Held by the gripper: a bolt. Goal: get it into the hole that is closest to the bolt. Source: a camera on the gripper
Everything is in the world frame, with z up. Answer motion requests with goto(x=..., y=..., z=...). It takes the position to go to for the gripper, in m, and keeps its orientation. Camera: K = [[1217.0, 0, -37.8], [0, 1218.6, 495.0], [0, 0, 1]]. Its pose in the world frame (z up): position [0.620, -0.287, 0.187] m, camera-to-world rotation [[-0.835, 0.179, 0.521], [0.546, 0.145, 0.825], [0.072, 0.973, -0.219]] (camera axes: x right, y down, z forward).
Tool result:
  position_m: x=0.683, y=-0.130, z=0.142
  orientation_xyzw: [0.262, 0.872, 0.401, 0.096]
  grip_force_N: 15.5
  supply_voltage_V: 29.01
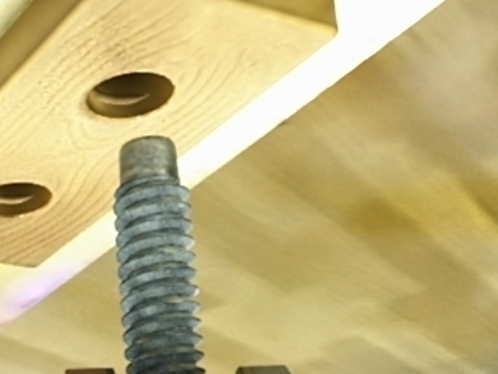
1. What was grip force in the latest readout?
15.5 N

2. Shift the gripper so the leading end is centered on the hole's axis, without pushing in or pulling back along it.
goto(x=0.687, y=-0.125, z=0.142)
